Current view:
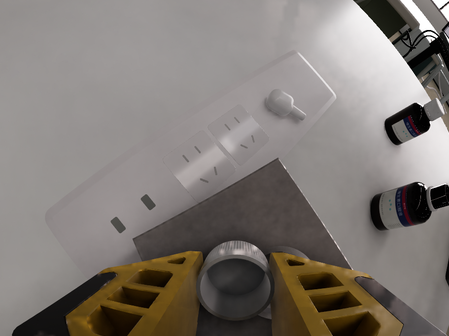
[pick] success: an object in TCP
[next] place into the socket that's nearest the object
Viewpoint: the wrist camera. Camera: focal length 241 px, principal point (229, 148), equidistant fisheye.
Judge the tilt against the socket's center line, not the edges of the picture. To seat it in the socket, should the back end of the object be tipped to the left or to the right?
left
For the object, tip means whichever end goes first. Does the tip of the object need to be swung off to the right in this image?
Yes.
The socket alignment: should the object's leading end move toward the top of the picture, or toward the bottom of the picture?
down
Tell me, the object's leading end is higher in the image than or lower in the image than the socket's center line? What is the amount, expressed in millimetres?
higher, 8 mm
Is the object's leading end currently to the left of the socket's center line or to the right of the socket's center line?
left
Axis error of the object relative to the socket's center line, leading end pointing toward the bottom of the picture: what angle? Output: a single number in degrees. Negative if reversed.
-18
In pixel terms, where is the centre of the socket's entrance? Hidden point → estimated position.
(279, 283)
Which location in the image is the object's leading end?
(236, 269)
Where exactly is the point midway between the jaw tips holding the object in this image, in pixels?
(236, 263)
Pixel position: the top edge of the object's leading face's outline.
(235, 239)
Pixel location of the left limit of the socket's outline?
(245, 284)
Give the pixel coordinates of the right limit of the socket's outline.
(311, 280)
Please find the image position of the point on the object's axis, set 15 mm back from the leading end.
(235, 284)
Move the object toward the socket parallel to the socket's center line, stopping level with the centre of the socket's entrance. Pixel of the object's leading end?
(237, 268)
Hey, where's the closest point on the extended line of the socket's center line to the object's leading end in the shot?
(280, 285)
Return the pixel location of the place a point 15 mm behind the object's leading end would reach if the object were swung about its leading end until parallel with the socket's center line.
(232, 272)
